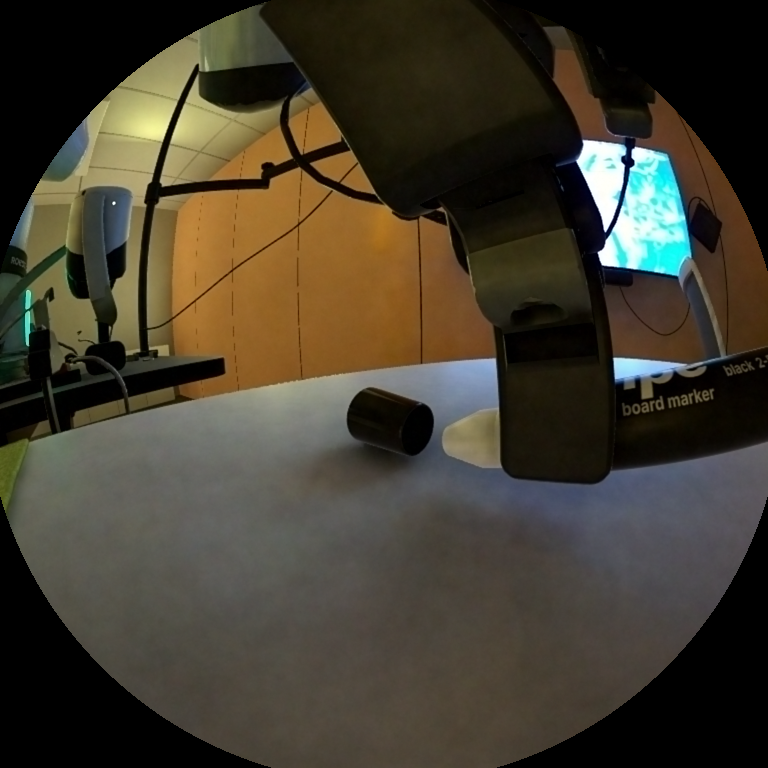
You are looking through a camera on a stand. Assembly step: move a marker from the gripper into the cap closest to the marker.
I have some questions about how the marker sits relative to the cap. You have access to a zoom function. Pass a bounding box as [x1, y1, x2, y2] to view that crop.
[330, 340, 520, 530]
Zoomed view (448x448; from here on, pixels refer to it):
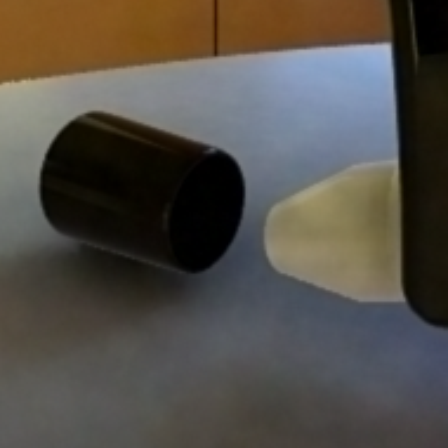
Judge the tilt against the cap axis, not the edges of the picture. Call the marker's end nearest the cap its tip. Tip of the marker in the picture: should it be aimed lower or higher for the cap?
higher
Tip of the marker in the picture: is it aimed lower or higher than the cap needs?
lower
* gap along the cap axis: 12 mm
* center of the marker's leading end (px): (283, 237)
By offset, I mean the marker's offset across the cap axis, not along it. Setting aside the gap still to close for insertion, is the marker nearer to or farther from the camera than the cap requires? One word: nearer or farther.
nearer
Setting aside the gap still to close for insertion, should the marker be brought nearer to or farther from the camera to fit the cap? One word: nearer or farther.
farther
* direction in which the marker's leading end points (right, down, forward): [-0.70, 0.16, 0.69]
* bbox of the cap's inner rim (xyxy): [169, 156, 242, 267]
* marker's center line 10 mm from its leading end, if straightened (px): (362, 260)
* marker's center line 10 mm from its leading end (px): (363, 232)
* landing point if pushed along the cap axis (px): (199, 211)
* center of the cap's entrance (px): (208, 213)
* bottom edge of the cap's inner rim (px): (190, 268)
